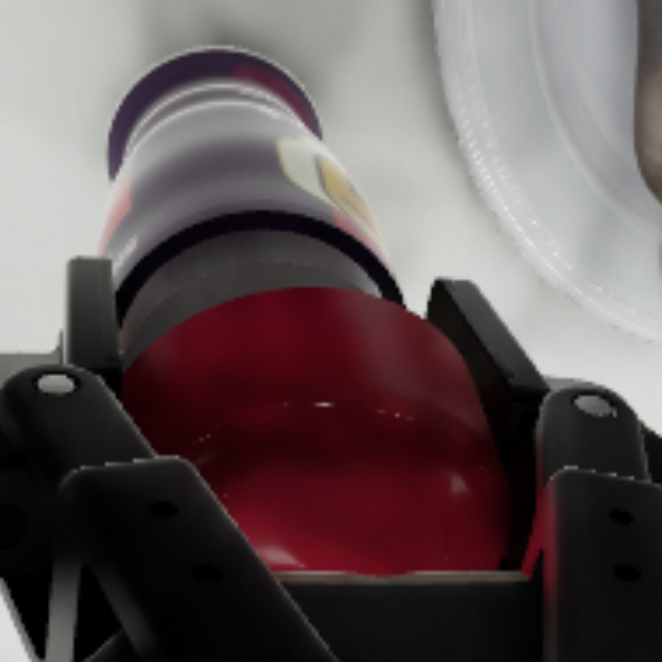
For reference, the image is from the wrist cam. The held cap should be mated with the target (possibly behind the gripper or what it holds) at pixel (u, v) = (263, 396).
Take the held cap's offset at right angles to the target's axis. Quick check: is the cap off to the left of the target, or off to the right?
It's off to the right.
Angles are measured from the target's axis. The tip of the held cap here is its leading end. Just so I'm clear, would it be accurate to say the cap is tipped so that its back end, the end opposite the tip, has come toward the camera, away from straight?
No
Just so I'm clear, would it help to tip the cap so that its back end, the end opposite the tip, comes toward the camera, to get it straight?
Yes
